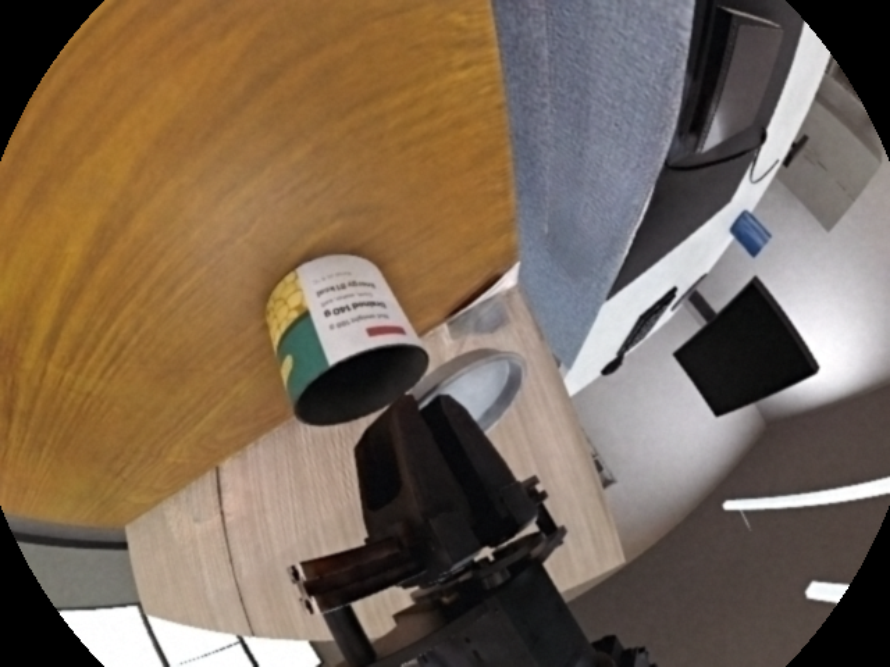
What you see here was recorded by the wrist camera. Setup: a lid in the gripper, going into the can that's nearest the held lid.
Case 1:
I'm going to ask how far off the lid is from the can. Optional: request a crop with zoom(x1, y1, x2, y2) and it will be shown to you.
zoom(240, 100, 680, 540)
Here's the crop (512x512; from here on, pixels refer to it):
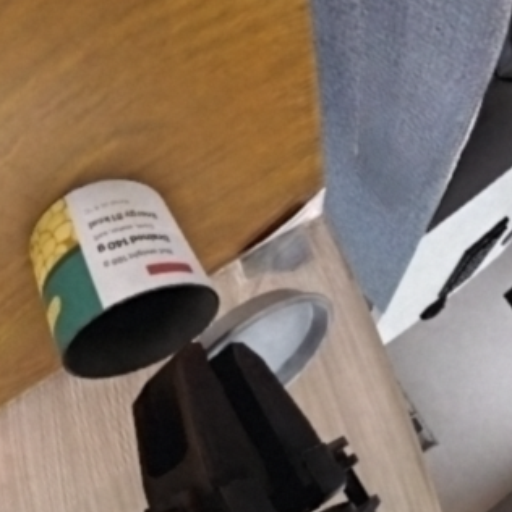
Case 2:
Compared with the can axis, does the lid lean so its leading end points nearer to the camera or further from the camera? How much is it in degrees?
further, 12 degrees
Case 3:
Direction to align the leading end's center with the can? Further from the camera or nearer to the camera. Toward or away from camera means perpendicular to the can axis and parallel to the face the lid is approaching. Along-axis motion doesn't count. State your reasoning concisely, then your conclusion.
Leading end at (246,354), can at (143,337)
Gap along the axis ≈ 24.9 mm
Pushed straight in, it lands at (213,297)
Its miss has a component of 3.8 px nearer to the camera
Scale that way ≈ 1.09 px/mm
Offset = 3.8 / 1.09 = 3.5 mm
Answer: further
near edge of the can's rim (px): (116,305)
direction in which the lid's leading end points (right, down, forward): [-0.56, -0.59, 0.58]
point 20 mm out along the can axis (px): (165,383)
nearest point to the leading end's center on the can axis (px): (171,395)
